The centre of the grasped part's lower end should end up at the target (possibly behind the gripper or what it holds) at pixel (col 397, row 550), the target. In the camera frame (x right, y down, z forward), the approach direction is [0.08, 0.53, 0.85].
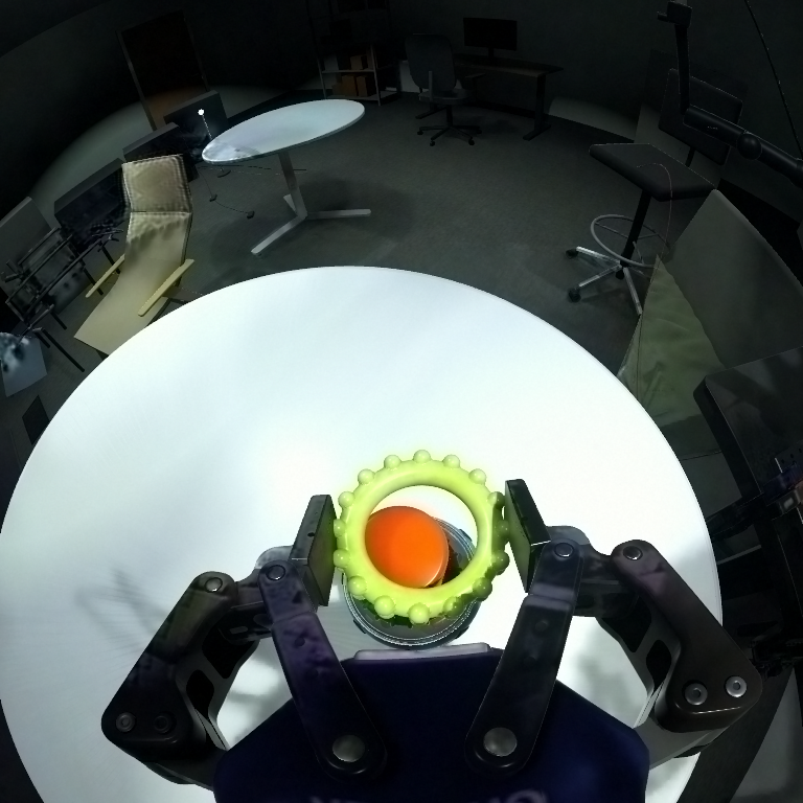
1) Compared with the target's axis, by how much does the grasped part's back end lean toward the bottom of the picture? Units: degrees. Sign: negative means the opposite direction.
-5
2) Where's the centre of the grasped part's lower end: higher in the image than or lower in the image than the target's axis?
higher
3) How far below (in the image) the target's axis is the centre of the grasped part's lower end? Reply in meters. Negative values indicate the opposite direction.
-0.003
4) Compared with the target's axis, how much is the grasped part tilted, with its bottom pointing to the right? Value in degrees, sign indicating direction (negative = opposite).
0
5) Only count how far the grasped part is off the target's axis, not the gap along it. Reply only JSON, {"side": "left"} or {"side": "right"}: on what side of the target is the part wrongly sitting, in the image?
{"side": "right"}
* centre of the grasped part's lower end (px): [421, 540]
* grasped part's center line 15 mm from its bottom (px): [420, 528]
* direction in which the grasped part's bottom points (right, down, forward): [0.08, 0.60, 0.80]
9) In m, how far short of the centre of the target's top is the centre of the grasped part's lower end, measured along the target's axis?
Hard to tell when looking along the axis: about 0.000 to 0.011 m. A side view would settle it.
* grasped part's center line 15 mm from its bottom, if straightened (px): [420, 531]
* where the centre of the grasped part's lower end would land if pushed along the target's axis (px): [422, 543]
